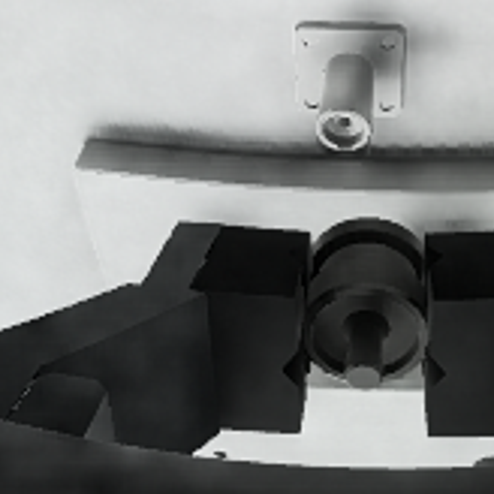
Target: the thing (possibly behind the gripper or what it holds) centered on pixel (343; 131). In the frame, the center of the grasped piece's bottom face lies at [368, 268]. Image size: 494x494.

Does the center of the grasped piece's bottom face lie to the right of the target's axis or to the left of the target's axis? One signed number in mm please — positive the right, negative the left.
4

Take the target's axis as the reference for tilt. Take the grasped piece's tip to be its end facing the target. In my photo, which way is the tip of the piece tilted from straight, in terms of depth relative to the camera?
Away from the camera

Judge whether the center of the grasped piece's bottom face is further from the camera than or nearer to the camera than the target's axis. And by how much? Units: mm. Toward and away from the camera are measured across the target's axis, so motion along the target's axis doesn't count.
Nearer, 1 mm

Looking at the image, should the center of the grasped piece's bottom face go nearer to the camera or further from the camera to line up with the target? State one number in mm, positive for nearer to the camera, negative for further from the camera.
-1

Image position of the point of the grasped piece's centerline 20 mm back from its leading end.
[364, 365]

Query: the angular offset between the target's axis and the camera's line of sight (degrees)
39°

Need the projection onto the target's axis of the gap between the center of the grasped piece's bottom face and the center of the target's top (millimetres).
28 mm

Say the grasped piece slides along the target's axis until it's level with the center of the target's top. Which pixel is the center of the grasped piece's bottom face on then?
[374, 129]

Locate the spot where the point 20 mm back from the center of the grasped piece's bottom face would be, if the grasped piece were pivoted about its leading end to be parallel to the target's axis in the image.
[362, 406]
